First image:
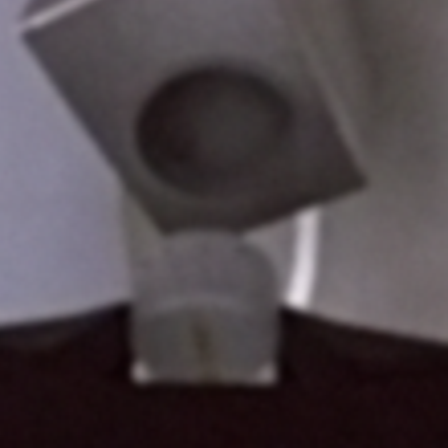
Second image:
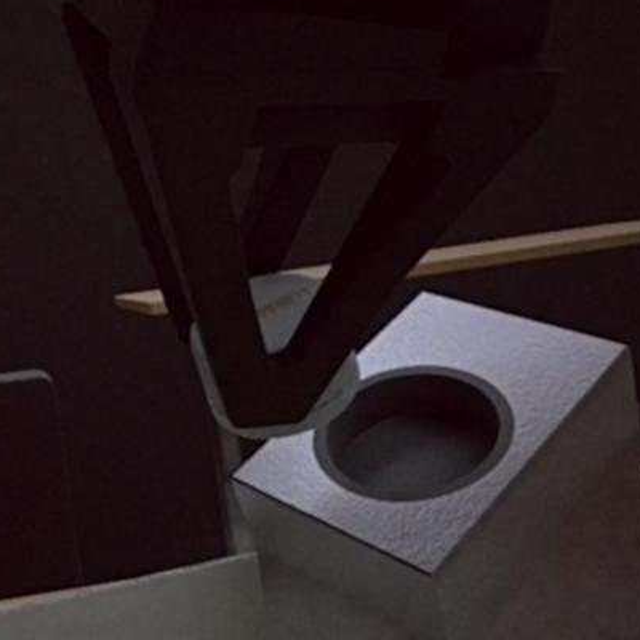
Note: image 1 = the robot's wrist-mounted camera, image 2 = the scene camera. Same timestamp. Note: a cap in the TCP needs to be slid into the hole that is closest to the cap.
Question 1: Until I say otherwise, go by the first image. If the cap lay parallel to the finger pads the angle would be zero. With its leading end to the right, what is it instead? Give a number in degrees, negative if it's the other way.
0

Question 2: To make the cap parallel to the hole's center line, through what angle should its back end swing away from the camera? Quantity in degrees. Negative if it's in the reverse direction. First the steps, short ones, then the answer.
Leading end at (206, 280)
10 mm back along its center line: (205, 314)
If it were straight, that would be at (206, 314)
The difference has a component of 0.1 px further from the camera
At about 3.05 px/mm, that's 0.1 / 3.05 = 0.0 mm
Its back end leans asin(0.0 / 10) = 0° that way
Final answer: 0

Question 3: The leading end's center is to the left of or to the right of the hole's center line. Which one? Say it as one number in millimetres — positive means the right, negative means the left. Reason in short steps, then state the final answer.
Leading end at (206, 280), hole at (216, 137)
Gap along the axis ≈ 22.4 mm
Pushed straight in, it lands at (206, 212)
Its miss has a component of 10.5 px to the left
Scale that way ≈ 4.32 px/mm
Offset = 10.5 / 4.32 = 2.4 mm
Final answer: -2.4

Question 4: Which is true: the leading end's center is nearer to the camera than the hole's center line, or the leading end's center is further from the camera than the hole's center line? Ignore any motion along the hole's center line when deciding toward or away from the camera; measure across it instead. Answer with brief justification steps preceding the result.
The first image: leading end at (206, 280), hole at (216, 137)
The second image: leading end at (284, 388), hole at (410, 429)
Let g be the gap along the axis, d the offset away from the first image's camera, and s the offset to the right in the first image
s ≈ -2.4 mm
In the first image it looks 31.5 mm out along the axis: 0.59 g + 0.81 d + 0.01 s = 31.5
In the second image it looks 13.0 mm out along the axis: 0.74 g - 0.22 d - 0.63 s = 13.0
Solving: g = 22.3 mm, d = 22.7 mm
Final answer: Further

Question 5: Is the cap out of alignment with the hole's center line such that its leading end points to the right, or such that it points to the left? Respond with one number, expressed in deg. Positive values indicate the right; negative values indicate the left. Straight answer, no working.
1
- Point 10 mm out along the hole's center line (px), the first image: (216, 164)
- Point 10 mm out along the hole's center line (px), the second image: (401, 394)
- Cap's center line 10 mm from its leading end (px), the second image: (272, 350)
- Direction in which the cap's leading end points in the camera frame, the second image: [0.34, 0.82, 0.46]
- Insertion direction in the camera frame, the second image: [0.33, 0.81, 0.48]
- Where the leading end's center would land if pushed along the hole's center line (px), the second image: (309, 466)

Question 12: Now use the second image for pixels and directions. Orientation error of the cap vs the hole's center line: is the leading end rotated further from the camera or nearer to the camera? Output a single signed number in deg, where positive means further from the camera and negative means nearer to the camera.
-1

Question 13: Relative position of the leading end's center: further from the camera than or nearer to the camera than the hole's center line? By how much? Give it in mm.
4.0 mm nearer

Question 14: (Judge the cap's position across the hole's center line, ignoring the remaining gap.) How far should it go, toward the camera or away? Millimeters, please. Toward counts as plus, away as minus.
-4.0 mm
